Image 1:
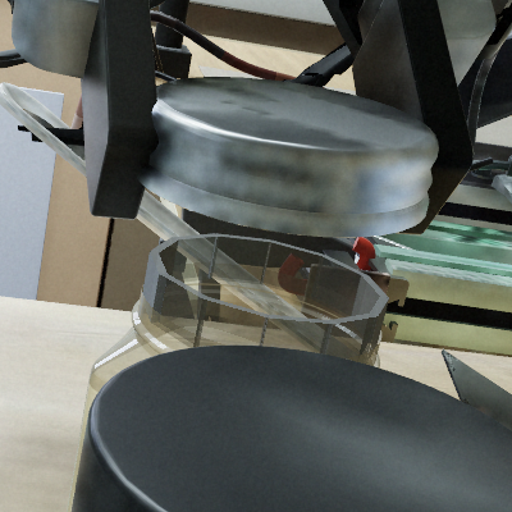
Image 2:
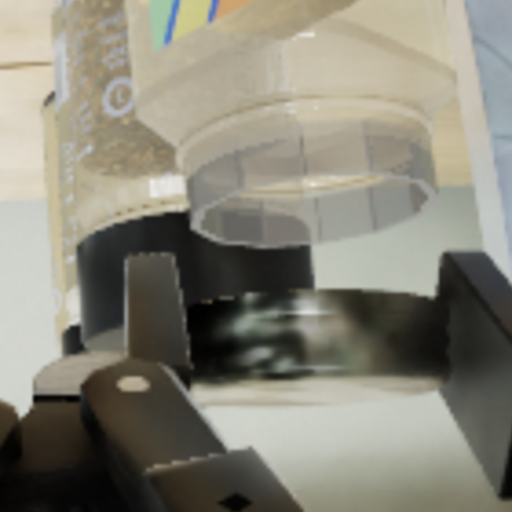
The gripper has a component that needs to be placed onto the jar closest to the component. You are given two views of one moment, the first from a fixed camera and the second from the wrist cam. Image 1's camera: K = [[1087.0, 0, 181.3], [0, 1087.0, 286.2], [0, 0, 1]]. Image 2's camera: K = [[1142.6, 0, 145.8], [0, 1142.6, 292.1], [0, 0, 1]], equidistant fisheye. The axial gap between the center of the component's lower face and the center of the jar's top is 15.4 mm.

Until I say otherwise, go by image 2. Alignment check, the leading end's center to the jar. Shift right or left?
Right
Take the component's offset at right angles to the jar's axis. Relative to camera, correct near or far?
Near
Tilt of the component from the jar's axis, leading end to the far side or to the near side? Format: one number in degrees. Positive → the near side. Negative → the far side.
1
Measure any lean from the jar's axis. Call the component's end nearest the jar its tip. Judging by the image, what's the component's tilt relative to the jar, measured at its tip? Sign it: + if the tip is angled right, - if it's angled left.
3°
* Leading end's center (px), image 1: x=278, y=185
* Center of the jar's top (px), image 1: x=268, y=274
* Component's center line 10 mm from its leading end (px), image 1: x=289, y=120
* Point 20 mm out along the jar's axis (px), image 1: x=294, y=152
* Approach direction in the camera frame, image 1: [-0.17, 0.93, 0.34]
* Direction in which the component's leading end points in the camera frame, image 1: [-0.12, 0.92, 0.38]
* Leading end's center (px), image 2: x=305, y=317
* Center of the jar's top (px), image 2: x=313, y=213
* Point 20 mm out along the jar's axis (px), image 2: x=328, y=341
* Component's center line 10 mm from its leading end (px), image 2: x=308, y=383
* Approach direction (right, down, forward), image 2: [-0.08, -0.97, 0.22]
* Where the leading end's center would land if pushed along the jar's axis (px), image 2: x=294, y=220
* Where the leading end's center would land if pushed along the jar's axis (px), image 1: x=258, y=280
